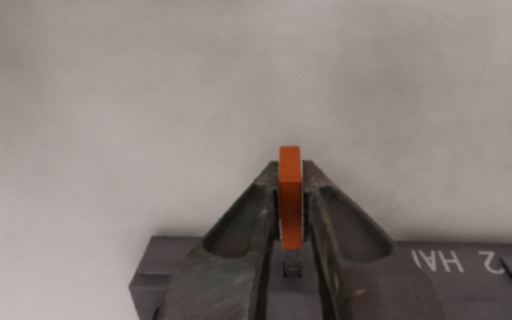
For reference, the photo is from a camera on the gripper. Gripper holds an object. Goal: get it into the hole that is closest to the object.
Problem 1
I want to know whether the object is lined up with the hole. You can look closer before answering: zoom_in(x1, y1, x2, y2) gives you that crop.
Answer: zoom_in(250, 200, 370, 320)
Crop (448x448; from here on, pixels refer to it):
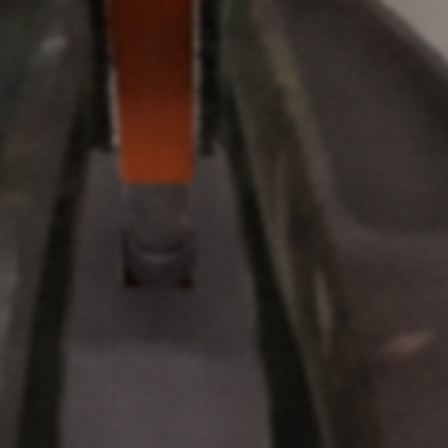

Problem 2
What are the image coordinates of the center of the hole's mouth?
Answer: (157,259)

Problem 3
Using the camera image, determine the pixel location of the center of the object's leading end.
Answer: (159,263)

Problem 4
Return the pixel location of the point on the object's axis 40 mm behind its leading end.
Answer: (153,44)

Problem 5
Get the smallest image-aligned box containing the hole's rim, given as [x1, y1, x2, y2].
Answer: [119, 231, 195, 289]

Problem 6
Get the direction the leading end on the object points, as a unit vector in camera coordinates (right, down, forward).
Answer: [0.08, 0.77, 0.63]

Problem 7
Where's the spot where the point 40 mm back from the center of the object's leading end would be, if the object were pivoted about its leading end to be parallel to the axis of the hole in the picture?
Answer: (160,7)

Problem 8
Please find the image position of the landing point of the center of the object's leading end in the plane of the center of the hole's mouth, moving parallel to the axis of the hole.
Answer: (159,284)

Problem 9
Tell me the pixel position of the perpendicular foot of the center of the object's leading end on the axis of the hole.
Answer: (157,238)

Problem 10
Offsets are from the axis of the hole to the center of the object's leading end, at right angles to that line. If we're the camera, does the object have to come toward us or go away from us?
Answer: away from us

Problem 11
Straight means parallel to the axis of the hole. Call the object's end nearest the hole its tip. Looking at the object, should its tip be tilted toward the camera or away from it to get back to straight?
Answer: toward

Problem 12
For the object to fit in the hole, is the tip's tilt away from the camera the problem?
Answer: Yes
